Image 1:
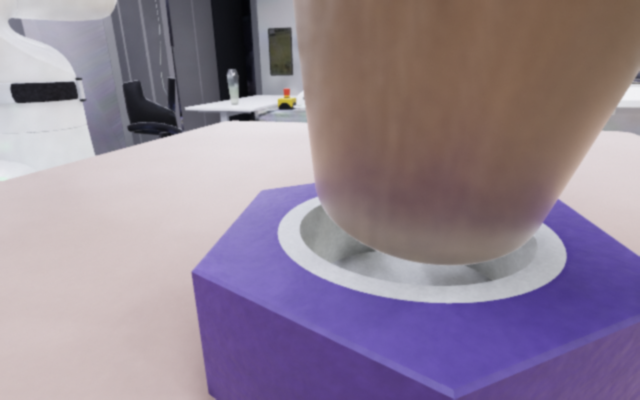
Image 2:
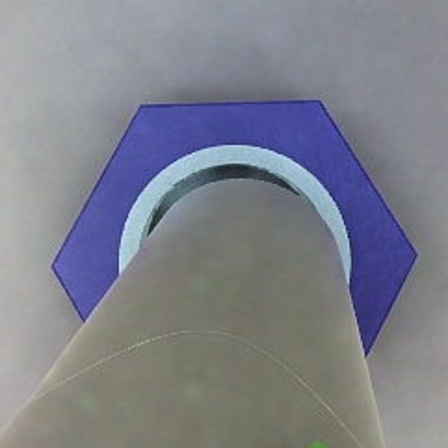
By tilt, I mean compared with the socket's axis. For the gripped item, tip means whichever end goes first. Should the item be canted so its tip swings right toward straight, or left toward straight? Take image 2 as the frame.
Left

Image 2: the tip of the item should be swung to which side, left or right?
left

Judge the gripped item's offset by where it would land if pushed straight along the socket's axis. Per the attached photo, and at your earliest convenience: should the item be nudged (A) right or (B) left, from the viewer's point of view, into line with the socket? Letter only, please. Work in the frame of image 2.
B

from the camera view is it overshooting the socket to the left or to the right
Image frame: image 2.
to the right

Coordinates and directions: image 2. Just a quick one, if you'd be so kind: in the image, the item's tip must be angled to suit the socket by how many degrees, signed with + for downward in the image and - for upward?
+20°
